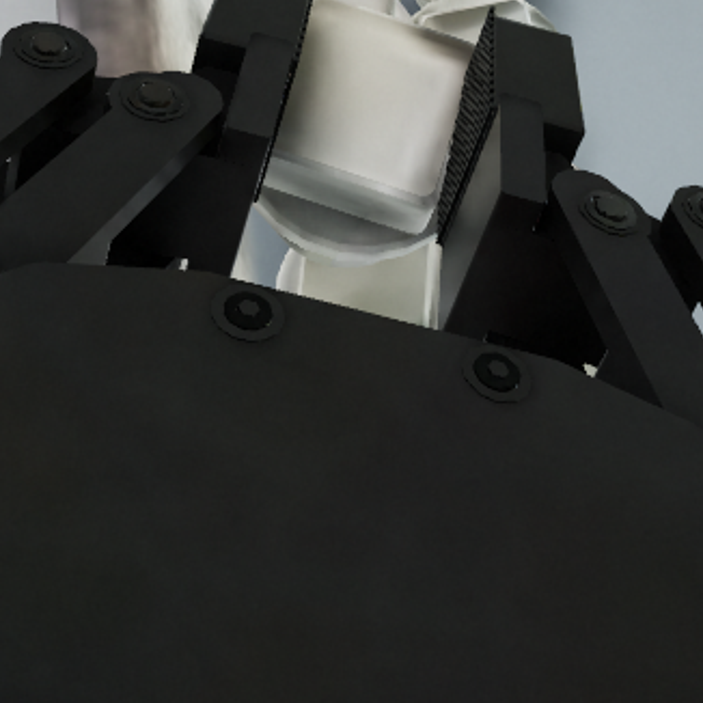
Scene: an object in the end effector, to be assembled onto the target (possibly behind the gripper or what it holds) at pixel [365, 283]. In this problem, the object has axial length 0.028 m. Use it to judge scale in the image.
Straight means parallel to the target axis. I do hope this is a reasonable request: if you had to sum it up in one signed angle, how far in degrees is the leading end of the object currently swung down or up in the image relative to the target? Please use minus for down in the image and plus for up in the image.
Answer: -4.7°

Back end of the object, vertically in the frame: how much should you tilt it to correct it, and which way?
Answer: 4.7°, down

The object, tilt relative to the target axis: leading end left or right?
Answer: left

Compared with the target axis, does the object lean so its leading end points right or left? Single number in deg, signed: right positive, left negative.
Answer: -7.4

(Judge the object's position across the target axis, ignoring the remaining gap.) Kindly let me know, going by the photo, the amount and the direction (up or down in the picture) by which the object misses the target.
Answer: Up, 4.8 mm

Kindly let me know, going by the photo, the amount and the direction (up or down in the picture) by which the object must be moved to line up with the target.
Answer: Down, 4.8 mm

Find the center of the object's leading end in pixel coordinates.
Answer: (343, 191)

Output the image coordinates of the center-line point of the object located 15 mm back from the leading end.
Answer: (357, 143)

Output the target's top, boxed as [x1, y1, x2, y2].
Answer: [292, 213, 435, 355]

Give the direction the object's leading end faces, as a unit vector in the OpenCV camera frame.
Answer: [-0.15, 0.47, 0.87]

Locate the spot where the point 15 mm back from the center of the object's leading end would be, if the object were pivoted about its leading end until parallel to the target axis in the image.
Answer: (339, 154)

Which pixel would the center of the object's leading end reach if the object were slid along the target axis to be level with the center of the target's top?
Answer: (349, 248)
